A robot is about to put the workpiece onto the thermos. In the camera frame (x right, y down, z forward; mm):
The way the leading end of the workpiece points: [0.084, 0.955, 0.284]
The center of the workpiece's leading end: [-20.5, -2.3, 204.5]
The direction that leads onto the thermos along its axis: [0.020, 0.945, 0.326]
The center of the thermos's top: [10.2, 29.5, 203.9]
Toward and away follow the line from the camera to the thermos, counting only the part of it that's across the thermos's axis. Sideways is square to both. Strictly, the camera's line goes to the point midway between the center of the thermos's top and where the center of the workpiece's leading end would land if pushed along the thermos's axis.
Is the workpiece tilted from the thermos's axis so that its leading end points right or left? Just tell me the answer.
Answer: right
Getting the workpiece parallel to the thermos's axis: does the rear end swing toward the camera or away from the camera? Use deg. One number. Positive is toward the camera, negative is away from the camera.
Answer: 3
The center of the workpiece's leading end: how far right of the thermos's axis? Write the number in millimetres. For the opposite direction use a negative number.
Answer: -29.8
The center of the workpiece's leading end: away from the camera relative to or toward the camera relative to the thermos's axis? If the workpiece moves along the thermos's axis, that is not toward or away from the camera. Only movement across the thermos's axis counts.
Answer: away
